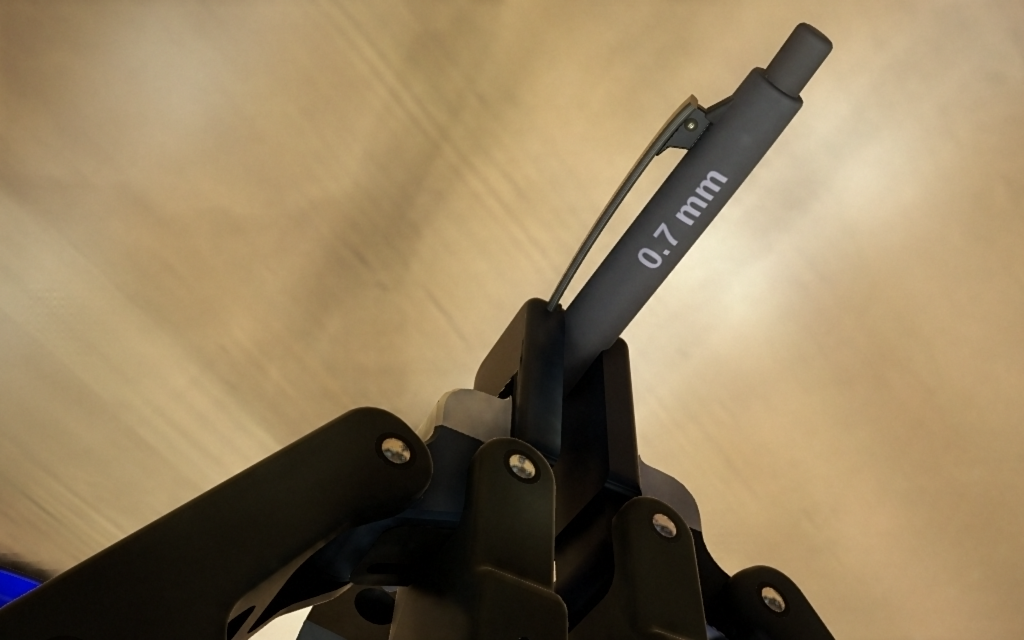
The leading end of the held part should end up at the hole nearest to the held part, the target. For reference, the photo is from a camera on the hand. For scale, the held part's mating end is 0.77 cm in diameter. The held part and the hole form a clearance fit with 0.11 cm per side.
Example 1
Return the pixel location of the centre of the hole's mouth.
(376, 606)
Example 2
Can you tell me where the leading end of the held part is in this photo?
(387, 584)
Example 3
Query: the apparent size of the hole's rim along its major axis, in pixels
47 px
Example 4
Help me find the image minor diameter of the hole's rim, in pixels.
34 px
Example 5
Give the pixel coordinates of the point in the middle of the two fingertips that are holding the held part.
(548, 355)
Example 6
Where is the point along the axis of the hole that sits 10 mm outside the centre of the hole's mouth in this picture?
(392, 573)
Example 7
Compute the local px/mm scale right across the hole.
4.7
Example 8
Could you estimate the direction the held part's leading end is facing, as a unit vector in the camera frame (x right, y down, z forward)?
[-0.50, 0.71, 0.50]
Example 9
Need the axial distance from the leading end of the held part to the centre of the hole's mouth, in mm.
6.8 mm
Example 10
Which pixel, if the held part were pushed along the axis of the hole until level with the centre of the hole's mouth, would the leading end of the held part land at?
(377, 606)
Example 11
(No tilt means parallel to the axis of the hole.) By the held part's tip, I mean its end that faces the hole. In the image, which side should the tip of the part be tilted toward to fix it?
Right
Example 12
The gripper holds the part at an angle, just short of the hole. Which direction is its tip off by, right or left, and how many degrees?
Left, 8 degrees
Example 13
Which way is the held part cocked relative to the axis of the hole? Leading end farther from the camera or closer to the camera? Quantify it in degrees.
Farther, 4°
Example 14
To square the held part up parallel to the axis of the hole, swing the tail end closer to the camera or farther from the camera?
Farther
